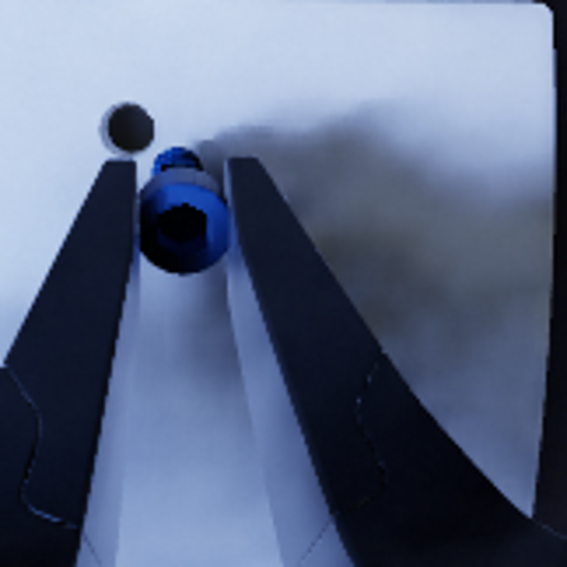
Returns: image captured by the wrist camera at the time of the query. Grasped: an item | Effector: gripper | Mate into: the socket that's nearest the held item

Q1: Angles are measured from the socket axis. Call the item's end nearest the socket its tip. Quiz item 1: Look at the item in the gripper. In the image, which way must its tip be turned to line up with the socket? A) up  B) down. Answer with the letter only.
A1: B

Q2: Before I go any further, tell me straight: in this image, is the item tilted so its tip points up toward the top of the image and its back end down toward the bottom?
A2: Yes

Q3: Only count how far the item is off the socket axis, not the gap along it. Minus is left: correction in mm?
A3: -8.1 mm

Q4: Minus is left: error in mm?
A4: 8.1 mm

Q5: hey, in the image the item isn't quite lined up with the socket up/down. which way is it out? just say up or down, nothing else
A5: down

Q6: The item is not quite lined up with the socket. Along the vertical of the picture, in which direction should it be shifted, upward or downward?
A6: Upward

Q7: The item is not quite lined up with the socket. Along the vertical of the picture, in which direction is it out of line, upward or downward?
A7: Downward
